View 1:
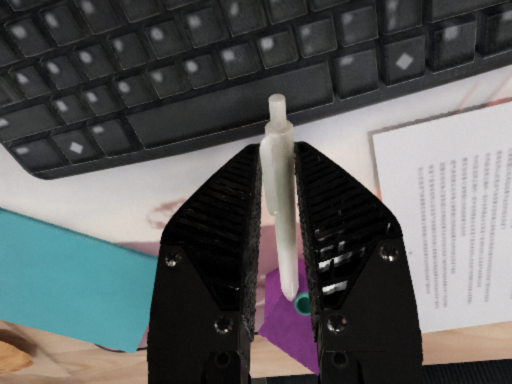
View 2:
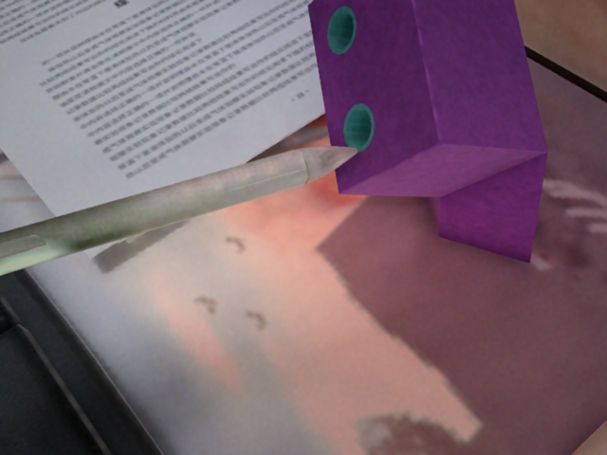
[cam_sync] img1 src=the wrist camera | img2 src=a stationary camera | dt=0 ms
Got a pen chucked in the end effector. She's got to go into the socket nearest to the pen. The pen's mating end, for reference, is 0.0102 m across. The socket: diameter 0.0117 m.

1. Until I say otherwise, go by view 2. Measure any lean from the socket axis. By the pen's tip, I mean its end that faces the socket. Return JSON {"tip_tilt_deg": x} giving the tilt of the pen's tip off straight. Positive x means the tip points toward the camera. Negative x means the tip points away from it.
{"tip_tilt_deg": 12.7}

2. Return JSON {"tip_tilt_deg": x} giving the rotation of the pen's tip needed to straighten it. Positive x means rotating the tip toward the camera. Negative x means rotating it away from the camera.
{"tip_tilt_deg": -12.7}

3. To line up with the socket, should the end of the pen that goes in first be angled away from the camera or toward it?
away

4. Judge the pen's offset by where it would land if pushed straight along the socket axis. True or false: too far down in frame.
True

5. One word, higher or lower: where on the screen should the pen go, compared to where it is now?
higher

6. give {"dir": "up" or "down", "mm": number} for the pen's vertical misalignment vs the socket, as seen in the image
{"dir": "down", "mm": 6.5}

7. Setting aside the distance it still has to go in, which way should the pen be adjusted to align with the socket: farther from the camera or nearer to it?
Farther

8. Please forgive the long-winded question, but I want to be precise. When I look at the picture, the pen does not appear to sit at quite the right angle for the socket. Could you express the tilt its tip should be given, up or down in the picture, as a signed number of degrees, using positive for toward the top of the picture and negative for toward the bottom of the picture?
-18.4°
